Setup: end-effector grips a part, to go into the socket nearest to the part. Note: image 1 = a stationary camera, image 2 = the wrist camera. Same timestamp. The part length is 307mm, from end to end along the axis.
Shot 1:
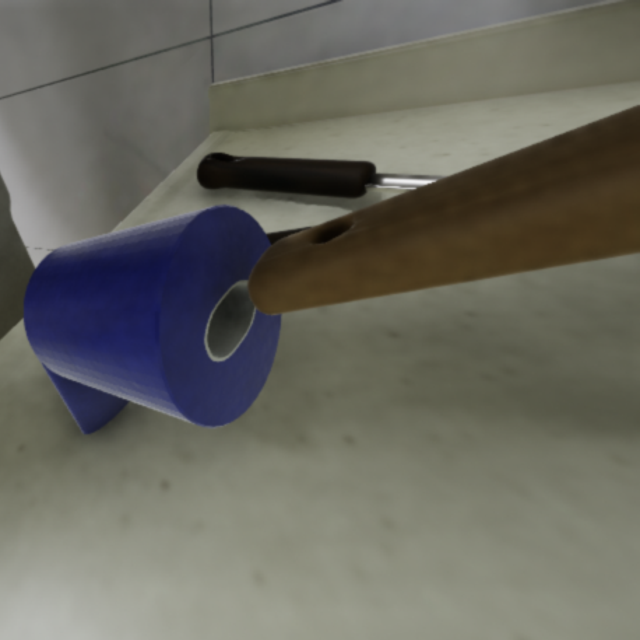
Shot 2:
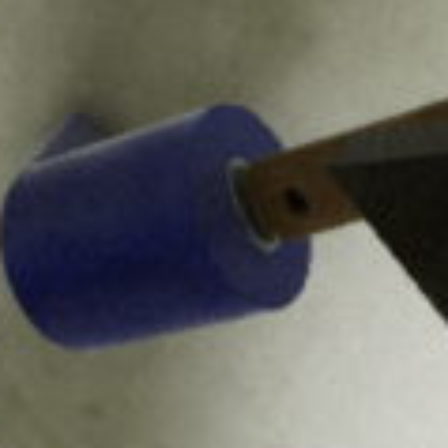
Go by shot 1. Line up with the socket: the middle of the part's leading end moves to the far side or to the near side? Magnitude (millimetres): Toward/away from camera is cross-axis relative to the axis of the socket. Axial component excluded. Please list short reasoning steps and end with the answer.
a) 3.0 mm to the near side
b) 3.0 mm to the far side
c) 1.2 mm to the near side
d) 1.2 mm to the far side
Shot 1: leading end at (259, 280), socket at (232, 319)
Shot 2: leading end at (260, 204), socket at (254, 205)
Let g be the gap along the axis, d the offset away from shot 1's camera, and s the offset downward in shot 1
s ≈ -8.8 mm
In shot 1 it looks 4.6 mm out along the axis: 0.86 g + 0.5 d + 0.03 s = 4.6
In shot 2 it looks 0.3 mm across the axis (down is positive): -0.96 d + 0.29 s = 0.3
Solving: g = 7.4 mm, d = -3.0 mm
Answer: b

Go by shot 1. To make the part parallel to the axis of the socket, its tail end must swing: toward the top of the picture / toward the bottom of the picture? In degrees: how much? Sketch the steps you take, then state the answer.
Leading end at (259, 280)
30 mm back along its center line: (472, 221)
If it were straight, that would be at (475, 269)
The difference has a component of 48.2 px toward the top of the picture
At about 7.6 px/mm, that's 48.2 / 7.6 = 6.3 mm
Its tail end leans asin(6.3 / 30) = 12° that way, so its leading end points toward the bottom of the picture
Answer: Down, 12°

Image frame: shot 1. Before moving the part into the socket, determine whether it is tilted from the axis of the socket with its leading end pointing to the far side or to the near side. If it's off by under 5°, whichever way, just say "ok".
ok
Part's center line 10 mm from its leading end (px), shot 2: (291, 195)
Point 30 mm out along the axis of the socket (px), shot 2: (362, 173)
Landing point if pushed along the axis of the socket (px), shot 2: (235, 211)
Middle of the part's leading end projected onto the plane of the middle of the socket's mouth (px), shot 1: (227, 281)

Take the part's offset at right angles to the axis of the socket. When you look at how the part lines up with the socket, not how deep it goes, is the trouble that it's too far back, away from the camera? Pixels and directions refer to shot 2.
No

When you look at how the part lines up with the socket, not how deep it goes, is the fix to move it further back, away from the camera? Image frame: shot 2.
Yes
